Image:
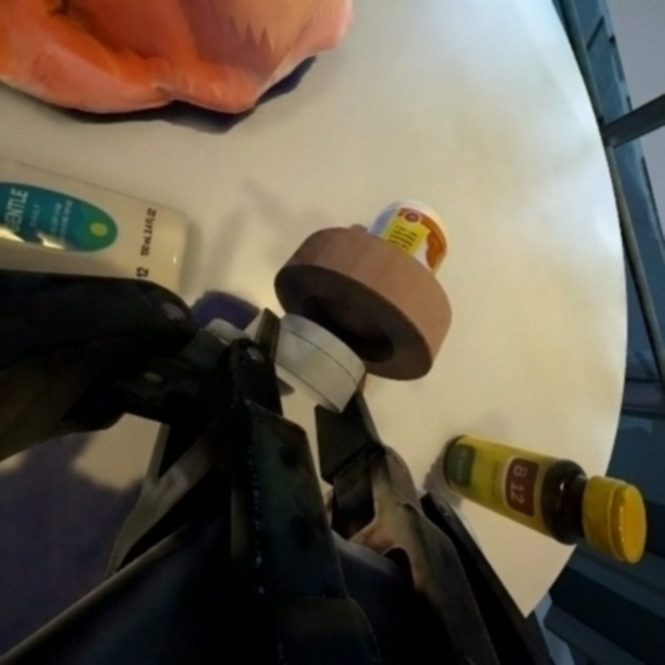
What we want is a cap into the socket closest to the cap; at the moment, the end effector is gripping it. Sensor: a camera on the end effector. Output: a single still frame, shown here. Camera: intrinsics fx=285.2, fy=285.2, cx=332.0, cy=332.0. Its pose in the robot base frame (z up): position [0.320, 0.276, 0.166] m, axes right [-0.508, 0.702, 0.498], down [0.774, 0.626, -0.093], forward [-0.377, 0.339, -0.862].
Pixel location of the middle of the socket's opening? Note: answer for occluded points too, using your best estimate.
(345, 332)

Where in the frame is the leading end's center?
(322, 345)

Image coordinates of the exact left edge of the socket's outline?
(302, 303)

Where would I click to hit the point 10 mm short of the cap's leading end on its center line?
(307, 366)

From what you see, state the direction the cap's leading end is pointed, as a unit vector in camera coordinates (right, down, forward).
[0.54, -0.78, 0.31]

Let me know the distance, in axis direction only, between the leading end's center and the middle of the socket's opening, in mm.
11.5

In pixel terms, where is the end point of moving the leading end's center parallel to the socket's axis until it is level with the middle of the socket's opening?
(337, 323)

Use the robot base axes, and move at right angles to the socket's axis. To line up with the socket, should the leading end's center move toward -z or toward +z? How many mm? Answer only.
0.9 mm -z

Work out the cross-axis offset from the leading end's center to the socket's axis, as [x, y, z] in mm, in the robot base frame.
[0.0, 5.6, -0.9]

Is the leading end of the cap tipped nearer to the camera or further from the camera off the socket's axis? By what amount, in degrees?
3.9° nearer

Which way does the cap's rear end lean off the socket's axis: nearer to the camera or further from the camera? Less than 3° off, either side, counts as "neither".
further

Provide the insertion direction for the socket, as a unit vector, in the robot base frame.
[-1.00, 0.00, 0.00]

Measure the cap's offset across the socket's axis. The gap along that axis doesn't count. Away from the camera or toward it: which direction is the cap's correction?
Away from the camera.

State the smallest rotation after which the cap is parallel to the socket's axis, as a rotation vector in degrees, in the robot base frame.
[0, -4, 0]

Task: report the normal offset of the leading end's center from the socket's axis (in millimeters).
5.7
